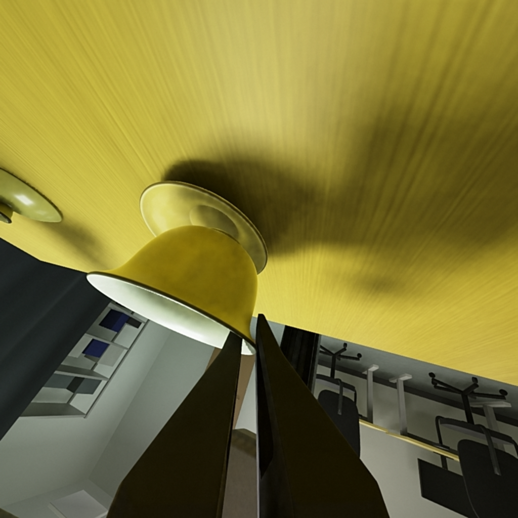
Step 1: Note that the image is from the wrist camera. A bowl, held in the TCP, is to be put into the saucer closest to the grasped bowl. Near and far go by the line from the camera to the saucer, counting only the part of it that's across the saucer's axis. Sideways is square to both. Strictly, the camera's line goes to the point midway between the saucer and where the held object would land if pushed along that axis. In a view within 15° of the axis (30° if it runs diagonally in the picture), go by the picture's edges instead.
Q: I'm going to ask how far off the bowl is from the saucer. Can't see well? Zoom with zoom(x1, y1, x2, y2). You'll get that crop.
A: zoom(50, 90, 320, 360)
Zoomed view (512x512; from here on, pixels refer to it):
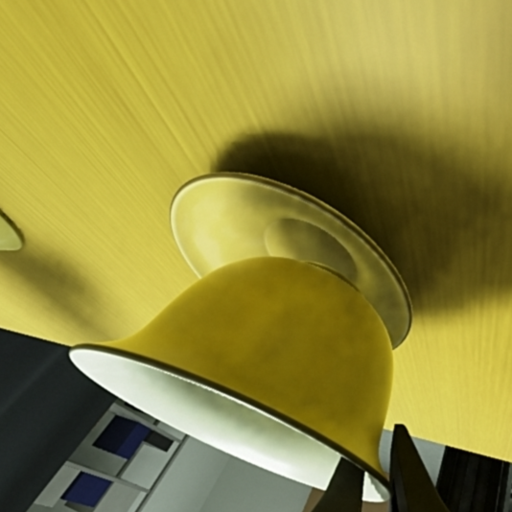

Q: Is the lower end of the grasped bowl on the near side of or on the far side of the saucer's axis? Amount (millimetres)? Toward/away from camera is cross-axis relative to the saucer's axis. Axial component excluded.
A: 11.1 mm to the near side

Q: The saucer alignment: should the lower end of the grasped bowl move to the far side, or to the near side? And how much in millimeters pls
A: 11.1 mm to the far side

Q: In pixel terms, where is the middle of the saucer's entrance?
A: (291, 289)

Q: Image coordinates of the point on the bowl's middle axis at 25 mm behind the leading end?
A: (293, 350)

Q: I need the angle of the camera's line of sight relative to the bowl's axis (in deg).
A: 59

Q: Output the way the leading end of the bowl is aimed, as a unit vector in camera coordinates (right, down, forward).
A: [0.31, -0.79, 0.53]

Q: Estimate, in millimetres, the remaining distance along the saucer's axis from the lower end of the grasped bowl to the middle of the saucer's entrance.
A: 0.8 mm

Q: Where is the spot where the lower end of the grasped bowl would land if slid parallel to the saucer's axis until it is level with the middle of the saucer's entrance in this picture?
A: (325, 291)
